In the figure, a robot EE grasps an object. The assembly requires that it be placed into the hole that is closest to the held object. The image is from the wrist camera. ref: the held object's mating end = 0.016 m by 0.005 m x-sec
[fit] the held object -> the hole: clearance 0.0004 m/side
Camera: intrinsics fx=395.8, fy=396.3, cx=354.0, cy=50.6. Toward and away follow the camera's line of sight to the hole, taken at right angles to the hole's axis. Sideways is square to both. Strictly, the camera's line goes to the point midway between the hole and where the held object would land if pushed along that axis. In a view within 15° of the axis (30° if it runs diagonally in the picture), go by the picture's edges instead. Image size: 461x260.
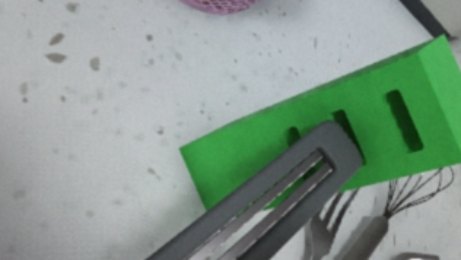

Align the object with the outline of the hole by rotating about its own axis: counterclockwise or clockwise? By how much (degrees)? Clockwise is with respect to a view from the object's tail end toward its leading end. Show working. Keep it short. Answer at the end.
Across its leading end, its midline runs from [330, 119] to [361, 161]
Matched to the hole, that would run from [333, 117] to [358, 162]
So it's rolled about 14° counterclockwise
Final answer: Clockwise, 14°

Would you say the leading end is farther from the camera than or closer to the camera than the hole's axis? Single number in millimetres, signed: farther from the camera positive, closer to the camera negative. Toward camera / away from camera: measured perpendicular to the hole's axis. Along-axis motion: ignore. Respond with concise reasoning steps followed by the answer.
Leading end at [346, 140], hole at [347, 139]
Gap along the axis ≈ 1.1 mm
Pushed straight in, it lands at [347, 138]
Its miss has a component of 0.8 px closer to the camera
Scale that way ≈ 3.0 px/mm
Offset = 0.8 / 3.0 = 0.3 mm
Final answer: -0.3

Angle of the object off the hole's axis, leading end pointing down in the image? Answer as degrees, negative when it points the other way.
0

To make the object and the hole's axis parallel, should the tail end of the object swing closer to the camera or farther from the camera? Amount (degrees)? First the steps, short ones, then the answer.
Leading end at [346, 140]
30 mm back along its center line: [261, 215]
If it were straight, that would be at [281, 196]
The difference has a component of 34.2 px farther from the camera
At about 3.34 px/mm, that's 34.2 / 3.34 = 10.2 mm
Its tail end leans asin(10.2 / 30) = 20° that way, so its leading end points closer to the camera
Final answer: Closer, 20°

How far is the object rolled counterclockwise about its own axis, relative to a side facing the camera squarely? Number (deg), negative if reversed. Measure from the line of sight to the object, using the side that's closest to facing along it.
-6

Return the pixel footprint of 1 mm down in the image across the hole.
3.7

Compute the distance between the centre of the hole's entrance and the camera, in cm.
11.2 cm

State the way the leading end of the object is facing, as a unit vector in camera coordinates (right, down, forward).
[0.61, -0.40, 0.68]

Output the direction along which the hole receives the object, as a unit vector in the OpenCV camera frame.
[0.43, -0.19, 0.88]
